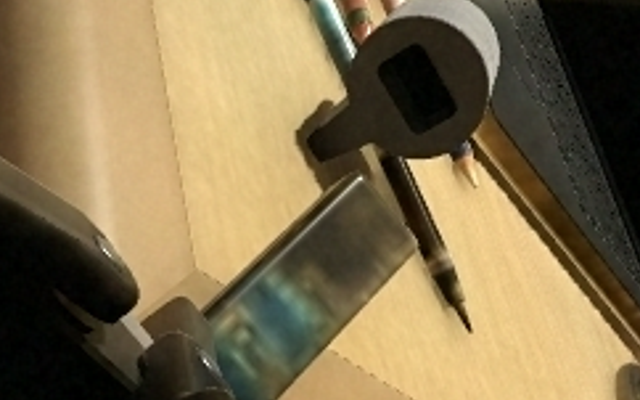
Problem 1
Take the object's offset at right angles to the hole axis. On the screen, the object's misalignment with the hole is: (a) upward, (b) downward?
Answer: (b) downward

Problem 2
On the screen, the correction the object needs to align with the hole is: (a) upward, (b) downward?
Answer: (a) upward

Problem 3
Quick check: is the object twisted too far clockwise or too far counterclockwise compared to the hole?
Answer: counterclockwise

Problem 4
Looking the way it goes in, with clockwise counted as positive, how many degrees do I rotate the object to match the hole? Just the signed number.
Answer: +9

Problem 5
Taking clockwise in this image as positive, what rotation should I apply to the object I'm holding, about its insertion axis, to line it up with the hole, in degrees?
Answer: +9°

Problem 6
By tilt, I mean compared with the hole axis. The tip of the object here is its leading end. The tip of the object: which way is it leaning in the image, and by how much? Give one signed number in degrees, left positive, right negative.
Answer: -26°

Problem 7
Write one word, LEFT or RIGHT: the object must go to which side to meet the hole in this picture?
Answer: LEFT

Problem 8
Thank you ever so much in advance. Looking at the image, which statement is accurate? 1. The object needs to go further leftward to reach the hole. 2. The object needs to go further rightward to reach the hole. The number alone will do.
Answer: 1

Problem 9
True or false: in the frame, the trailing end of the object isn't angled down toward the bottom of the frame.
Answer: False

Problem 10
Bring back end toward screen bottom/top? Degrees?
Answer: Toward screen top, 21°

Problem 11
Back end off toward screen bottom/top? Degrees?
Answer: Toward screen bottom, 21°
